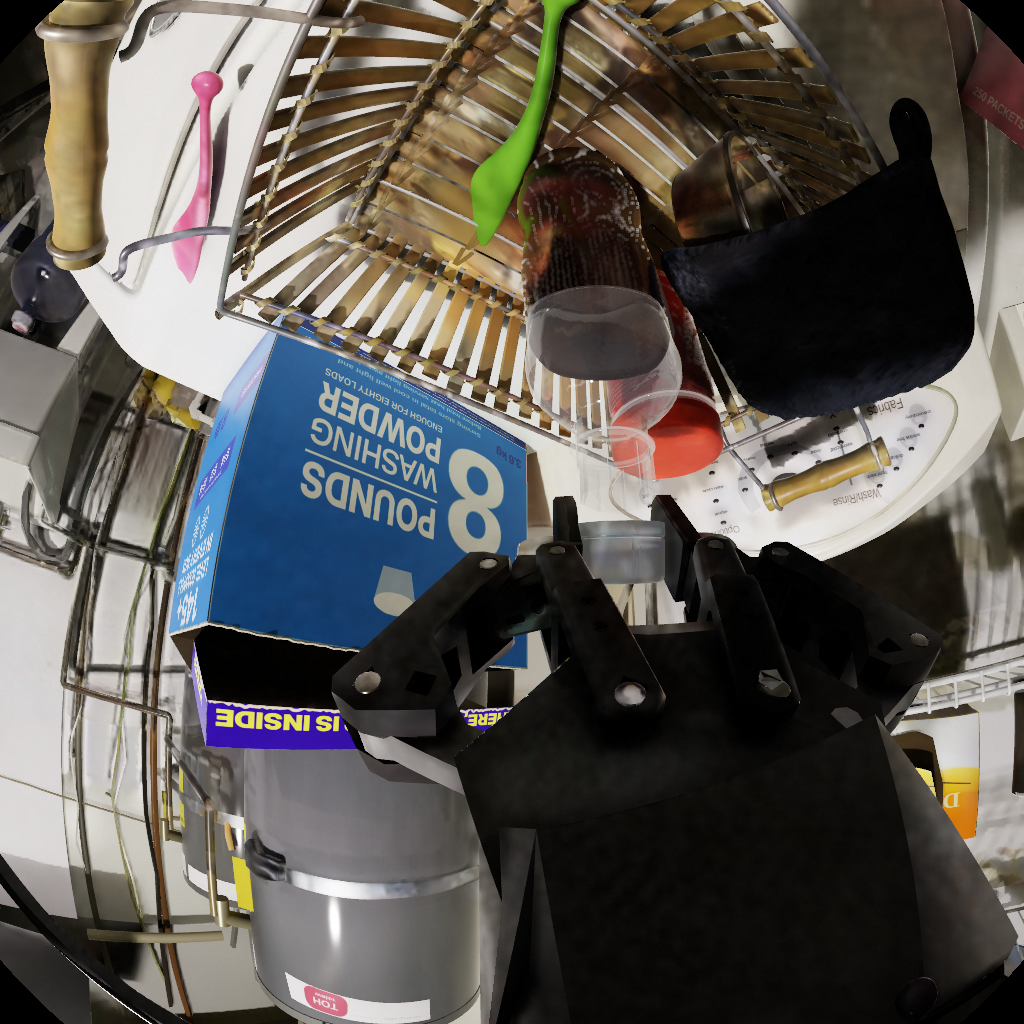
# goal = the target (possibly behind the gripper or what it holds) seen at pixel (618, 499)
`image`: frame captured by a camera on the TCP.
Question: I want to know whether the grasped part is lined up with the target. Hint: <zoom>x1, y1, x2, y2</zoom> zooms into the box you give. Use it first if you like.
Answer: <zoom>530, 480, 680, 630</zoom>
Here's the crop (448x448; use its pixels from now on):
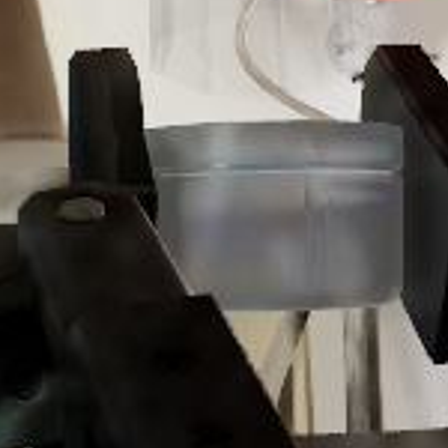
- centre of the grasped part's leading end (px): (265, 131)
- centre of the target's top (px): (262, 57)
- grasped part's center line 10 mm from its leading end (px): (267, 221)
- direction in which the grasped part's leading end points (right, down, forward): [0.00, -0.99, 0.11]
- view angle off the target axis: 67 degrees
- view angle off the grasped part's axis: 86 degrees
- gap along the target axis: 8 mm
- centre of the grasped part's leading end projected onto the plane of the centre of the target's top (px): (261, 62)
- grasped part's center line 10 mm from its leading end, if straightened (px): (270, 217)
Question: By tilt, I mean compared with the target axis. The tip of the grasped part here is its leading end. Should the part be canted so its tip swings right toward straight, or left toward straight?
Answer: Left
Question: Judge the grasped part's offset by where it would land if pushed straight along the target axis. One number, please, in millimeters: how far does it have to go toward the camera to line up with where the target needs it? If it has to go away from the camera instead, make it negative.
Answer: +2 mm
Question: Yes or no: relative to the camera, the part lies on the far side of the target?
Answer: Yes
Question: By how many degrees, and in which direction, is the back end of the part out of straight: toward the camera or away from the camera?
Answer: 16°, away from the camera
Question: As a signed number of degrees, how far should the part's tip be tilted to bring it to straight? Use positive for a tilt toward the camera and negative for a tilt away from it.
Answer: -16°
